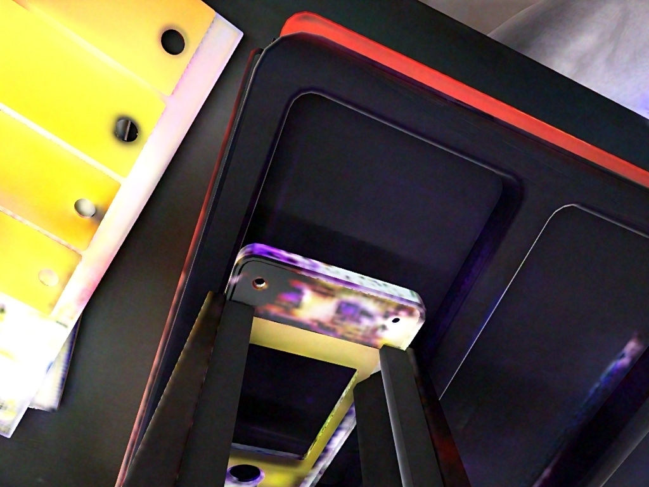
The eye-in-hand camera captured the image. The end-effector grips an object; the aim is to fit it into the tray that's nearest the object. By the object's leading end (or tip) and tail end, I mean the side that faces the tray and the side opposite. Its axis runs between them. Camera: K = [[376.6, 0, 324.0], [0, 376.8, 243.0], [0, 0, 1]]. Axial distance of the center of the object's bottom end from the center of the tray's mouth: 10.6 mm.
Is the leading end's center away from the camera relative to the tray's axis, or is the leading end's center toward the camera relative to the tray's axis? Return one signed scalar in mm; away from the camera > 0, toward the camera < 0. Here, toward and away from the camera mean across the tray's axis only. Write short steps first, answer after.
Leading end at (277, 395), tray at (323, 346)
Gap along the axis ≈ 10.6 mm
Pushed straight in, it lands at (279, 374)
Its miss has a component of 27.5 px away from the camera
Scale that way ≈ 2.44 px/mm
Offset = 27.5 / 2.44 = 11.3 mm
Answer: 11.3
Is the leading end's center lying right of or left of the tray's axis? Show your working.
Leading end at (277, 395), tray at (323, 346)
Gap along the axis ≈ 10.6 mm
Pushed straight in, it lands at (279, 374)
Its miss has a component of 44.1 px left
Scale that way ≈ 2.9 px/mm
Offset = 44.1 / 2.9 = 15.2 mm
Answer: left
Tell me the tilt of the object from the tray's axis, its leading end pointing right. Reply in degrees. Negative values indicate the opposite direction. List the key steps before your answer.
Leading end at (277, 395)
10 mm back along its center line: (276, 423)
If it were straight, that would be at (275, 419)
The difference has a component of 0.5 px right
At about 3.36 px/mm, that's 0.5 / 3.36 = 0.1 mm
Its tail end leans asin(0.1 / 10) = 1° that way, so its leading end points left
Answer: -1
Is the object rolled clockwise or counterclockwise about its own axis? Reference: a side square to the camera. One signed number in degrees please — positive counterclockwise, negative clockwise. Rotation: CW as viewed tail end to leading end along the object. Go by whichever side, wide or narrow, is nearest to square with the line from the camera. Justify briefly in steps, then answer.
Across its leading end, its midline runs from (195, 378) to (351, 411)
Square to the camera, that would run from (193, 394) to (358, 396)
So it's rolled about 16° clockwise
Answer: -16
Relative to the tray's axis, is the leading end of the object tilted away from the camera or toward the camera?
toward
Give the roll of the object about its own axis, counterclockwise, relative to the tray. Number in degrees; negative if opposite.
1
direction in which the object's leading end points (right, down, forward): [-0.06, -0.49, 0.87]
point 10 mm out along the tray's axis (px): (325, 364)
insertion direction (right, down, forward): [-0.05, -0.33, 0.94]
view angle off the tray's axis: 35°
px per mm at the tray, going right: 2.9
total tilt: 10°
